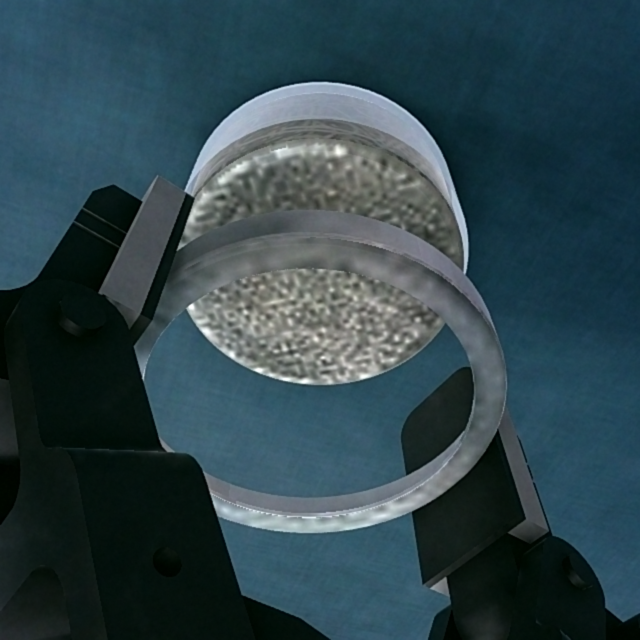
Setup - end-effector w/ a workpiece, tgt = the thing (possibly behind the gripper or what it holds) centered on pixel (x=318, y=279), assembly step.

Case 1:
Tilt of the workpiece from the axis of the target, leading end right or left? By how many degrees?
left, 1.3°

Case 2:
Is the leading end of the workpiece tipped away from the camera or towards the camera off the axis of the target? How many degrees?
away, 0.5°

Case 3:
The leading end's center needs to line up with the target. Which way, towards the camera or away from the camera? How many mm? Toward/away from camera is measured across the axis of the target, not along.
towards, 4 mm
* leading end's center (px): [309, 378]
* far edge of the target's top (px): [314, 388]
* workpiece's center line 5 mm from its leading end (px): [309, 398]
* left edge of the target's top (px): [173, 273]
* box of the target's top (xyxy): [174, 141, 462, 387]
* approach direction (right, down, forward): [0.02, -0.59, 0.81]
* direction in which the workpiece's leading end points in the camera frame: [-0.01, -0.58, 0.81]
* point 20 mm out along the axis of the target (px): [316, 343]

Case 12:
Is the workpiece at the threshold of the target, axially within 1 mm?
no
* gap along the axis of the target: 24 mm
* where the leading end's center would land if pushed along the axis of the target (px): [312, 296]
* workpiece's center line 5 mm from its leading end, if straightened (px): [308, 398]
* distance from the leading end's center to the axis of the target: 4 mm
